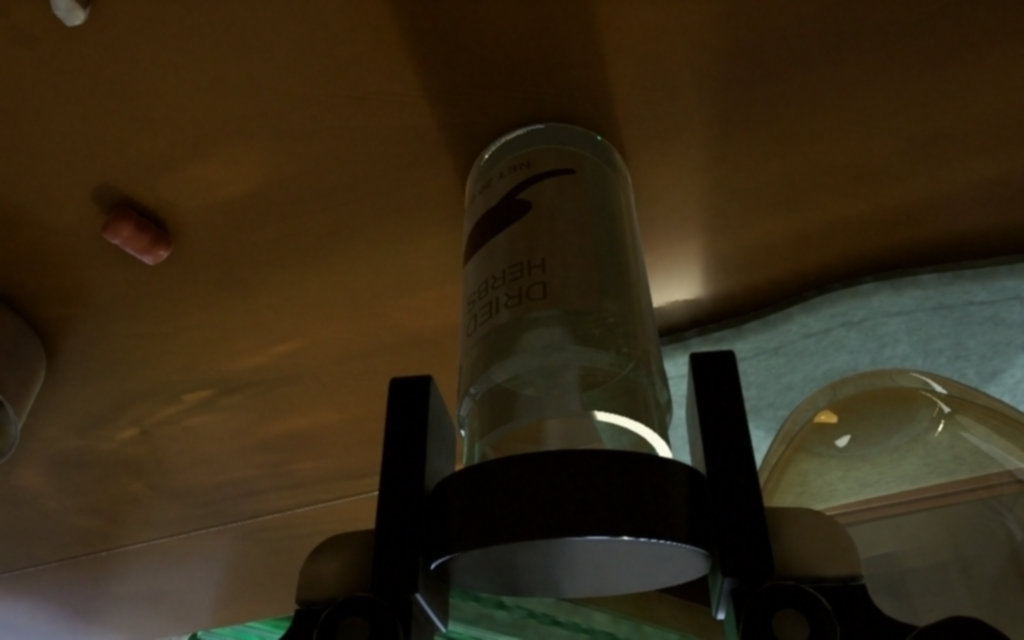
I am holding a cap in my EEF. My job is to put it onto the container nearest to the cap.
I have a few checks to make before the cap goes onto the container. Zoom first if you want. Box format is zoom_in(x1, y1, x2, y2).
zoom_in(350, 210, 780, 640)
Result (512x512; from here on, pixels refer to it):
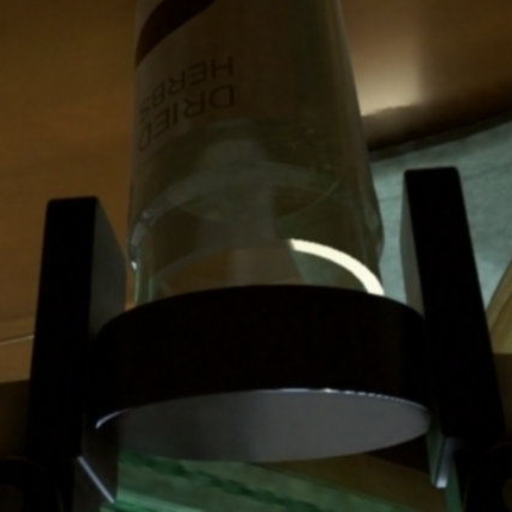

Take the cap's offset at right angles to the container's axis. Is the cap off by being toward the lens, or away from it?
Toward the lens, 14.1 mm.

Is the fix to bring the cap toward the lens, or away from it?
Away from the lens, 14.1 mm.

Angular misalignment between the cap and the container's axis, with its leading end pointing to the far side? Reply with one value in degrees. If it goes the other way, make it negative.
-16

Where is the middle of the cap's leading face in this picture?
(260, 339)

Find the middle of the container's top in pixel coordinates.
(259, 315)

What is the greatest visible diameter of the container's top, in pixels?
249

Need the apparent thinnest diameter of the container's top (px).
139

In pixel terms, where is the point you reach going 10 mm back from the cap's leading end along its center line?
(264, 415)

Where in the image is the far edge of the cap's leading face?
(263, 381)

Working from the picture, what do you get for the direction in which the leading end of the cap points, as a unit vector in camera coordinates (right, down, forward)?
[-0.02, -0.88, 0.48]

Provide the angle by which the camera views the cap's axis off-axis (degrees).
73

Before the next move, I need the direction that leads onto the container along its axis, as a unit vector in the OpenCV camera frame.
[-0.01, -0.72, 0.70]

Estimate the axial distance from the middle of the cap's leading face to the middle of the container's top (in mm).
13.1

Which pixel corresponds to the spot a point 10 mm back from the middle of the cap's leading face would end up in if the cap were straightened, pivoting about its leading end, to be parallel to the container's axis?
(264, 407)

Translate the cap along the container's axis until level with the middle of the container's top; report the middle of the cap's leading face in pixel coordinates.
(254, 260)

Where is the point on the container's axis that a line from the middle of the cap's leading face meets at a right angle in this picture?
(264, 392)

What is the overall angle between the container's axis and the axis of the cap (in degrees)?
16
